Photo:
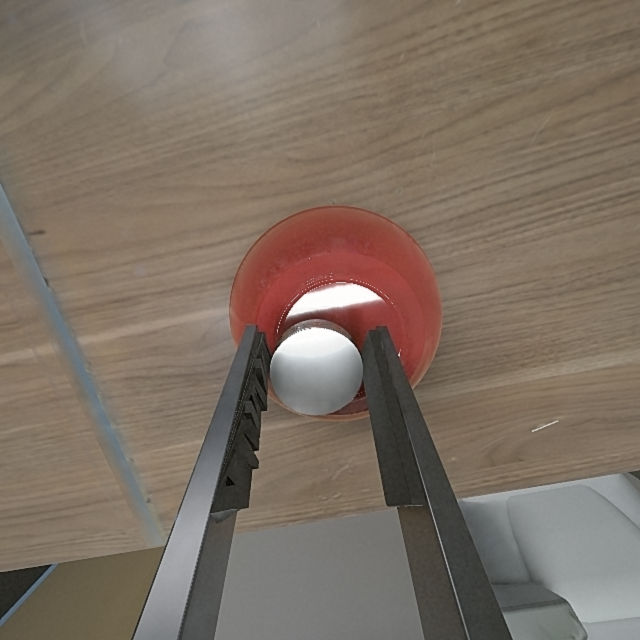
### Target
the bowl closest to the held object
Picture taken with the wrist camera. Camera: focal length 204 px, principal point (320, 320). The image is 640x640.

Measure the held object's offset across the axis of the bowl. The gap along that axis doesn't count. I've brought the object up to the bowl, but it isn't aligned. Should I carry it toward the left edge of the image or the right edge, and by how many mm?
The right edge, 11.9 mm
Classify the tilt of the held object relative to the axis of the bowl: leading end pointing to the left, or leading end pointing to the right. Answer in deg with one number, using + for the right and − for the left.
-4
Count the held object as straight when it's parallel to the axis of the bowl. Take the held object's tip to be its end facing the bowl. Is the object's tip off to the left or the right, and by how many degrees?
The left, 4°
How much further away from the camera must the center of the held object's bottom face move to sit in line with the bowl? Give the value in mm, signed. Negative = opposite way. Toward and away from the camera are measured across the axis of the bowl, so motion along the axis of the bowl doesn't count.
-4.3
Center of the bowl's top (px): (339, 341)
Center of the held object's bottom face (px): (316, 360)
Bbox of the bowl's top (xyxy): [280, 280, 399, 395]
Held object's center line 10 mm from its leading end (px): (316, 370)
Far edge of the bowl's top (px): (343, 396)
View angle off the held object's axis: 23 degrees
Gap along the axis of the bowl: 11.4 mm
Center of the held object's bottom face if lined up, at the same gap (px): (341, 349)
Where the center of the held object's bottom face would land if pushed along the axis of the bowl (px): (316, 351)
